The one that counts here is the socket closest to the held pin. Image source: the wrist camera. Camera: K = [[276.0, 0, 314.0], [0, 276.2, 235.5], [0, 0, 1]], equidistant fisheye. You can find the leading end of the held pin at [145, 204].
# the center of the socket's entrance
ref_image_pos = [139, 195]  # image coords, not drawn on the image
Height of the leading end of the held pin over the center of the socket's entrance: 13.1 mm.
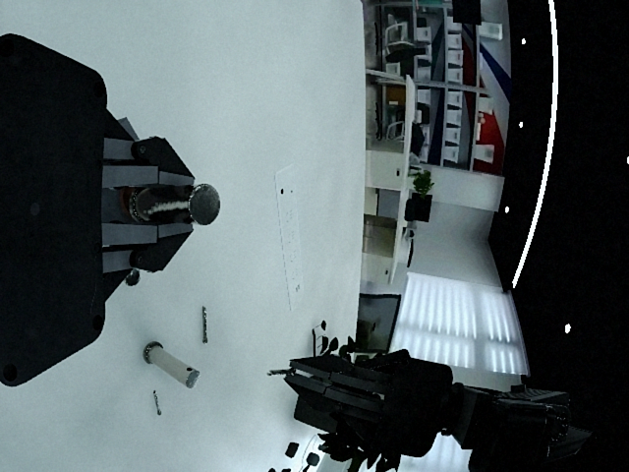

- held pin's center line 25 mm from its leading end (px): [164, 204]
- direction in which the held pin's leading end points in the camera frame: [-0.87, -0.09, 0.48]
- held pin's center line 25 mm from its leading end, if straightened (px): [167, 207]
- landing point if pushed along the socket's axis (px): [135, 202]
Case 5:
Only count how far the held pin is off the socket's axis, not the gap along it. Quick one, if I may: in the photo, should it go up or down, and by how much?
Up, 4.8 mm
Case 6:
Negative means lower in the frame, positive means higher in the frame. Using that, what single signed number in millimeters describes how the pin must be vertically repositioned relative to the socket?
+4.8 mm
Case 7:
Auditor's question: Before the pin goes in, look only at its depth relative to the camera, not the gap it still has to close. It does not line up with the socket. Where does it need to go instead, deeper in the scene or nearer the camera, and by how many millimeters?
Deeper in the scene, 2.4 mm
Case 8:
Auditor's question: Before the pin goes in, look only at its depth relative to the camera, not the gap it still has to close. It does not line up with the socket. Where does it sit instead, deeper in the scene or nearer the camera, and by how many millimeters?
Nearer the camera, 2.4 mm
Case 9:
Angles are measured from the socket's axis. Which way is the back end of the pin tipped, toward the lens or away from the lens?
Toward the lens
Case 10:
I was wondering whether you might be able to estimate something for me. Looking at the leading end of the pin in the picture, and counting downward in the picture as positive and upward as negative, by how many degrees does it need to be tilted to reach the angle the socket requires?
-4.1°
